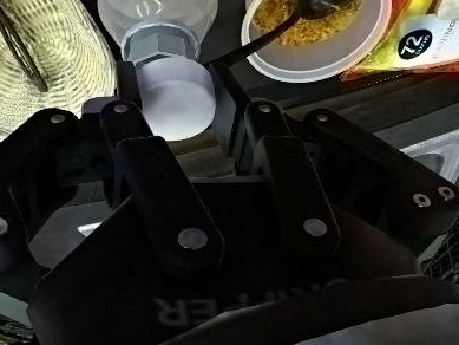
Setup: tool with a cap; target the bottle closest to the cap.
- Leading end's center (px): [171, 88]
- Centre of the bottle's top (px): [162, 76]
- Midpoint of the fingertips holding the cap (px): [168, 83]
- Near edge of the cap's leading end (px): [169, 56]
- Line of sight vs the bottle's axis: 48°
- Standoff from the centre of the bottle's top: 3.2 mm
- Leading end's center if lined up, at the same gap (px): [162, 82]
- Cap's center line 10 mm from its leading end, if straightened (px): [172, 108]
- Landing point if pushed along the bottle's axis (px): [170, 82]

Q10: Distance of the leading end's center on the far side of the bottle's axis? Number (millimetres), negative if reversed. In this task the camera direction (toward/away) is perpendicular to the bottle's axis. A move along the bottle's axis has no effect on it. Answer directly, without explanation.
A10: 4.1

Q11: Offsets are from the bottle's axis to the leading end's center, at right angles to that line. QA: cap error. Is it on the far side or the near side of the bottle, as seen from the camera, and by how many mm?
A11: Far side, 4.1 mm

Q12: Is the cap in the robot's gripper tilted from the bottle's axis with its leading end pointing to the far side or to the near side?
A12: Far side

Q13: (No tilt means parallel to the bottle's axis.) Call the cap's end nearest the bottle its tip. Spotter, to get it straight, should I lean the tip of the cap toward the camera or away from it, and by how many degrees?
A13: Toward the camera, 5°
